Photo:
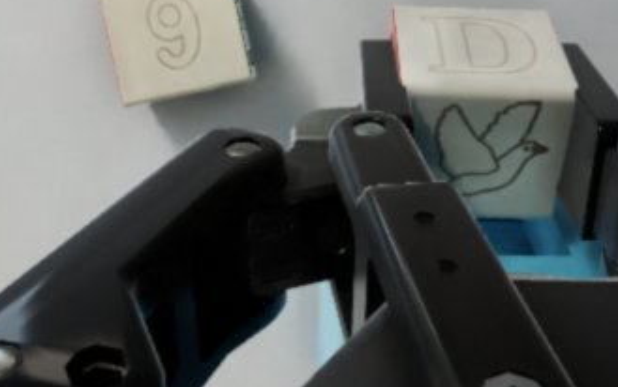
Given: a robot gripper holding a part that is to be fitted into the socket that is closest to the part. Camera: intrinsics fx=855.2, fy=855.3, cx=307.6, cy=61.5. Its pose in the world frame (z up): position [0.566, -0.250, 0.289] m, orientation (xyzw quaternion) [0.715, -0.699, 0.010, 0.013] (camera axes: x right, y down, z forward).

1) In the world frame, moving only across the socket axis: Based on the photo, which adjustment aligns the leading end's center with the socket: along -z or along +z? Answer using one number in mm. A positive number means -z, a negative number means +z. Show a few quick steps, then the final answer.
Move right ≈ 3.2 mm, along [-0.10, -0.97, 0.23]
Move to the far side ≈ -0.1 mm, along [0.39, -0.25, -0.88]
z: 3.2 × 0.23 + -0.1 × -0.88 = 0.8 mm
Answer: -0.8

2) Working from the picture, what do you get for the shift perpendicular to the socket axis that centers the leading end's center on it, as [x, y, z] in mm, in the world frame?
[-0.4, -3.0, 0.8]

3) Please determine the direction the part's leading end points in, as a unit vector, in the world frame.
[-0.84, -0.02, -0.53]

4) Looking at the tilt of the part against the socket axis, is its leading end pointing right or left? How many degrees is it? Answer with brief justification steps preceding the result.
Leading end at (461, 170)
20 mm back along its center line: (473, 88)
If it were straight, that would be at (472, 80)
The difference has a component of 2.1 px right
At about 5.35 px/mm, that's 2.1 / 5.35 = 0.4 mm
Its back end leans asin(0.4 / 20) = 1° that way, so its leading end points left
Answer: left, 1°

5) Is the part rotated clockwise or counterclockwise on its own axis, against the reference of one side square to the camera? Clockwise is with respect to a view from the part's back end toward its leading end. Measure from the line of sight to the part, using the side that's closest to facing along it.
counterclockwise

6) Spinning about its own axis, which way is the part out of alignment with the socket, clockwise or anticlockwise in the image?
It's out clockwise.

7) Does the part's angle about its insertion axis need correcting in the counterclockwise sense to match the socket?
Yes.

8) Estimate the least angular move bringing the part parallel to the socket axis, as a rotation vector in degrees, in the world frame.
[0, 8, -1]

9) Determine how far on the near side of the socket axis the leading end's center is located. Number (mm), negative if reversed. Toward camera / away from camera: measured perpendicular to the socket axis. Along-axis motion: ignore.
-0.1

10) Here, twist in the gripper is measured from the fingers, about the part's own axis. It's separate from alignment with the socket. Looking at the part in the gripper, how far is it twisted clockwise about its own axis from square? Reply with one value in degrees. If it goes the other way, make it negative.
+1

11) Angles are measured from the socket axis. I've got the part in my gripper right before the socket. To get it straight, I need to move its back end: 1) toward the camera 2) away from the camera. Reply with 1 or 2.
2

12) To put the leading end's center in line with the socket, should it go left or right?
right

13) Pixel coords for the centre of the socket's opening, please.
(472, 208)

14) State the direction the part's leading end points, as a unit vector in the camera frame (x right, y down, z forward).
[-0.02, 0.84, 0.54]

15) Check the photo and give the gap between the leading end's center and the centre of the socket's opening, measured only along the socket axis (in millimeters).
8.5 mm

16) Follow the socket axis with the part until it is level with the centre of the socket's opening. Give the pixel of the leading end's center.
(456, 205)
